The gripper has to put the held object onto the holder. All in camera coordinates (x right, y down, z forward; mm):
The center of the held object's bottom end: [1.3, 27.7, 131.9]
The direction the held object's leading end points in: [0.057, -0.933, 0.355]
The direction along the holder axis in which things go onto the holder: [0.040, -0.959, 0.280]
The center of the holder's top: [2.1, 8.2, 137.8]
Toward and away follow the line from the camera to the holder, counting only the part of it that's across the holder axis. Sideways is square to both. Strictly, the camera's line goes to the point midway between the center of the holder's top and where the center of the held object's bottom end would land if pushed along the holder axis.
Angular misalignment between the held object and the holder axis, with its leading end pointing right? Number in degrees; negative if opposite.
0.9

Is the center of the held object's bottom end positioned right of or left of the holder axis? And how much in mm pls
0.0 mm

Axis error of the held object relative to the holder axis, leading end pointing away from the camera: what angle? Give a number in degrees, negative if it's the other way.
4.5

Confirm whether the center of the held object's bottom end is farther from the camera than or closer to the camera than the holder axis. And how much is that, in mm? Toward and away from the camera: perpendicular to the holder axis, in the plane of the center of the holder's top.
Closer, 0.2 mm
